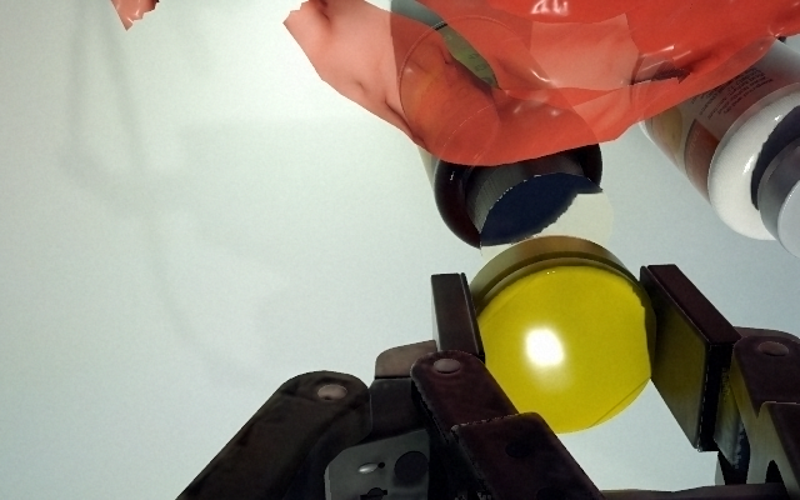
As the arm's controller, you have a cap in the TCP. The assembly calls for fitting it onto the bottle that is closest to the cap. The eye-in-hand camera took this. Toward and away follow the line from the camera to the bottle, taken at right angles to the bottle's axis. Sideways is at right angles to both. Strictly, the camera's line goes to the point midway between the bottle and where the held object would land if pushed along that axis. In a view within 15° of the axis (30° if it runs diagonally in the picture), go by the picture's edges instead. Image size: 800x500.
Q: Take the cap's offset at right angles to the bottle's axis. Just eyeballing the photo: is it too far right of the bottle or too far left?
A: It's too far left.
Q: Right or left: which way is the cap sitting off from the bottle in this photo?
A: left
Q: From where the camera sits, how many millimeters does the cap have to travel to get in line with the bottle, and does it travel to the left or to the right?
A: 9 mm, to the right
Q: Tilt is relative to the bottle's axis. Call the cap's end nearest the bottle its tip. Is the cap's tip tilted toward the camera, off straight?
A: No.
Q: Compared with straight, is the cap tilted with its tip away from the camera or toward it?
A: It's tilted with its tip away from the camera.
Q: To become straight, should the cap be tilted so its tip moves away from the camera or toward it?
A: It should be tilted so its tip moves toward the camera.
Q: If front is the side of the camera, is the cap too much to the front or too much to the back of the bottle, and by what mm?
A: Too much to the front, 8 mm.
